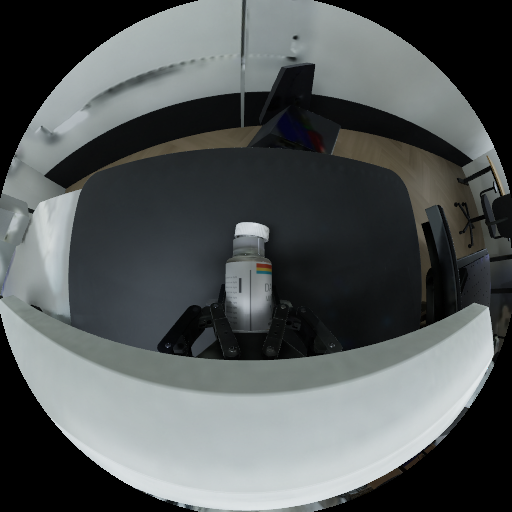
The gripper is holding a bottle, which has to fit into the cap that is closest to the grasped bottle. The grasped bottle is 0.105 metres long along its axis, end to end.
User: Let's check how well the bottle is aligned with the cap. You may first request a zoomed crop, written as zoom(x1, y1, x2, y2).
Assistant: zoom(200, 210, 350, 360)
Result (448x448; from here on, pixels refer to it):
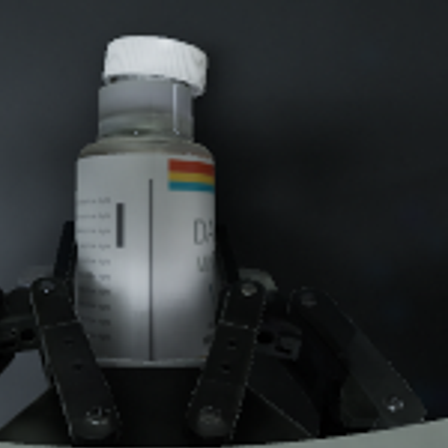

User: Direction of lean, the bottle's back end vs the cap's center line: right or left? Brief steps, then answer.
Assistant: Leading end at (145, 92)
50 mm back along its center line: (145, 225)
If it were straight, that would be at (128, 224)
The difference has a component of 16.8 px right
At about 2.73 px/mm, that's 16.8 / 2.73 = 6.2 mm
Its back end leans asin(6.2 / 50) = 7° that way, so its leading end points left
=> Right

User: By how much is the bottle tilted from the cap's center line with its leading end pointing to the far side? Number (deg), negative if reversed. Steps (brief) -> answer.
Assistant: If it were straight, the bottle would be seen about 78° from end-on
It's seen about 75° from end-on
Its back end leans 78 - 75 = 3° to the near side, so its leading end points to the far side
=> 3

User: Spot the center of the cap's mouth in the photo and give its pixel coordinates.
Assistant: (153, 86)

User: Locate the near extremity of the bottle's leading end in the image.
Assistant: (146, 79)

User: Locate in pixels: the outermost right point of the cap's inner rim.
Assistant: (197, 92)

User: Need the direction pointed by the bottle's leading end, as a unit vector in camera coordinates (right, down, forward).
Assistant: [0.00, -0.99, 0.17]

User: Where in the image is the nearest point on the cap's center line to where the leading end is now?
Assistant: (151, 96)

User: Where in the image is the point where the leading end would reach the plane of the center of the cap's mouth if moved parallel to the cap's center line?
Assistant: (147, 81)
